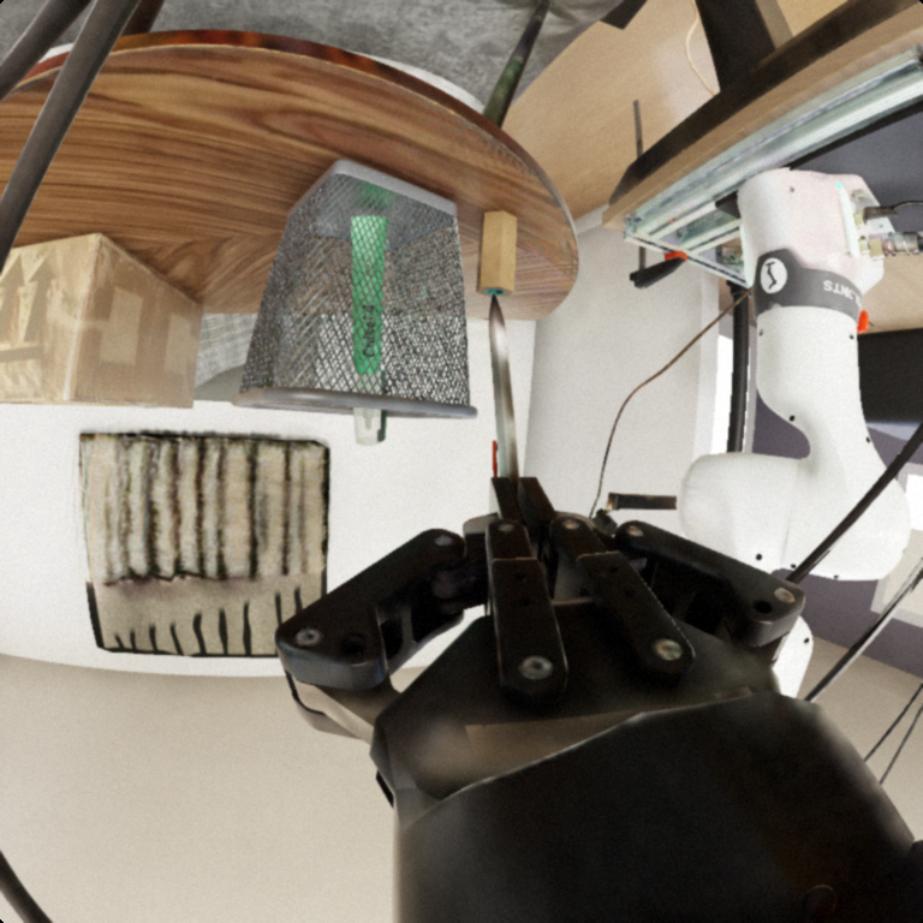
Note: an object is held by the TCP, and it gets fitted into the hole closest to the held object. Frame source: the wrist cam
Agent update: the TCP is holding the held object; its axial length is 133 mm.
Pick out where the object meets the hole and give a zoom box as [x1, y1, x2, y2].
[430, 230, 560, 360]
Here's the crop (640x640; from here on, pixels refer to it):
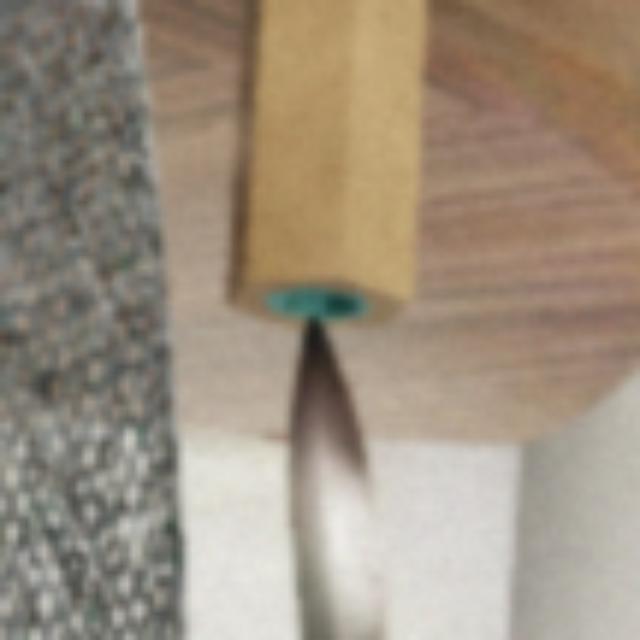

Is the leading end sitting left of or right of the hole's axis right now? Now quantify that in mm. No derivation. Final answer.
Left, 0.4 mm

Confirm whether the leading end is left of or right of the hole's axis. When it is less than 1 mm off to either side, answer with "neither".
neither

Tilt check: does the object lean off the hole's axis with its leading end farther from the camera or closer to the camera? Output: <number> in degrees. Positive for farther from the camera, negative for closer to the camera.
+28.3

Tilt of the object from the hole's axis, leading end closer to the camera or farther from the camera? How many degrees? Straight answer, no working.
Farther, 28.3°

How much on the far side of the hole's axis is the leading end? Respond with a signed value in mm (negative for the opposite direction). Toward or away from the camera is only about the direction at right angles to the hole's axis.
+0.2

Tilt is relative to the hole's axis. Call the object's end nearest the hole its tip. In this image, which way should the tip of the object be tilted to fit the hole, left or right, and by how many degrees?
Right, 6.3 degrees

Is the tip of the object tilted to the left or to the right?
The tip is tilted to the left.

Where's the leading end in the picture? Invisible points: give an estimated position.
(313, 319)

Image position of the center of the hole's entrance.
(318, 304)

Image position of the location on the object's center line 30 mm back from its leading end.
(335, 534)

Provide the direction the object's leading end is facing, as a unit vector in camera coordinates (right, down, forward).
[-0.03, -0.91, 0.41]

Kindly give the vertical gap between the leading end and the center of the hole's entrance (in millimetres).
1.7 mm

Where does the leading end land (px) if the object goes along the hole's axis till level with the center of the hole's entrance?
(314, 304)

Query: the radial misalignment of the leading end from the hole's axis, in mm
0.4 mm
